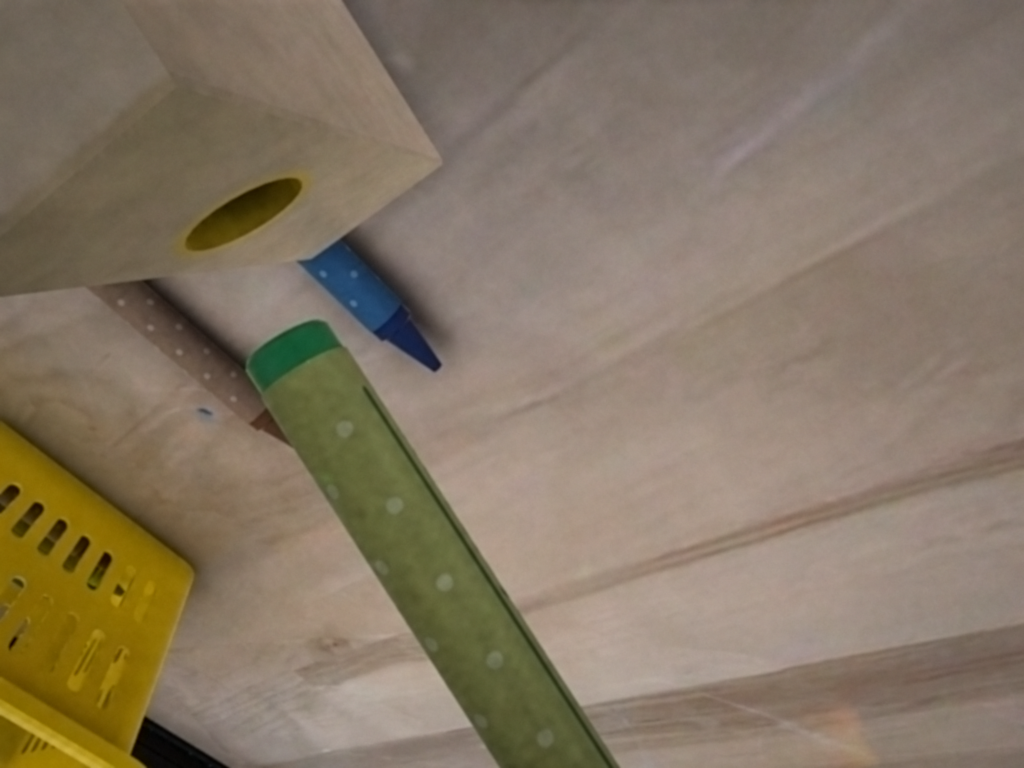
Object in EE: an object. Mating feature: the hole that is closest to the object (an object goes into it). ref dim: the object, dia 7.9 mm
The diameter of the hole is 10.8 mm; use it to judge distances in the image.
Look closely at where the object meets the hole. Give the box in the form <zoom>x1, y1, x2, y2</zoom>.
<zoom>10, 150, 550, 690</zoom>
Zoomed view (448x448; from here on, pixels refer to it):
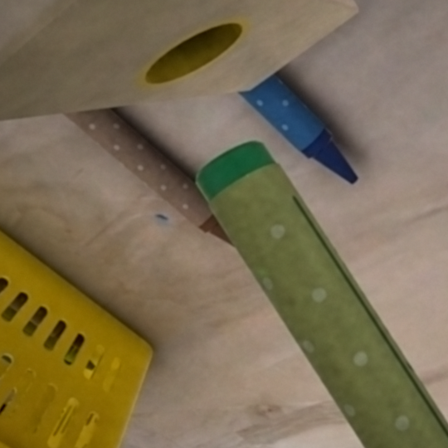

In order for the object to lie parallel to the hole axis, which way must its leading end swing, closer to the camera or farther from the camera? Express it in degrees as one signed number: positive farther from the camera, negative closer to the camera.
-7.4

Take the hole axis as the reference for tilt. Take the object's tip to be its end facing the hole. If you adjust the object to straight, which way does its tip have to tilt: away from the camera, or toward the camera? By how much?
Toward the camera, 7.4 degrees

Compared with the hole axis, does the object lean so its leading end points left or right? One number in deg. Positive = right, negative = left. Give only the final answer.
1.0

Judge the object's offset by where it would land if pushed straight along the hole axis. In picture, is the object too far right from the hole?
No

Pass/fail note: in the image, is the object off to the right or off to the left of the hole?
Off to the left

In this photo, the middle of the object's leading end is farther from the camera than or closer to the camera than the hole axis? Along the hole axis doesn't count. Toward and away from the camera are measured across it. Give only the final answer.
Closer

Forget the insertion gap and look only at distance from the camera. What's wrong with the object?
Too close to the camera.
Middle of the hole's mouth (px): (195, 54)
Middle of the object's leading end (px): (228, 160)
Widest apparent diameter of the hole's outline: 111 px
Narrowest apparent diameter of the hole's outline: 31 px
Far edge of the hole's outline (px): (202, 66)
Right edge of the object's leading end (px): (262, 140)
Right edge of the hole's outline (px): (242, 27)
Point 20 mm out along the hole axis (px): (307, 220)
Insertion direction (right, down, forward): [-0.54, -0.84, -0.10]
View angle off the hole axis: 74.4 degrees
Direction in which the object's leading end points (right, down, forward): [-0.55, -0.84, 0.02]
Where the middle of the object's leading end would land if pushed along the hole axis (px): (165, 67)
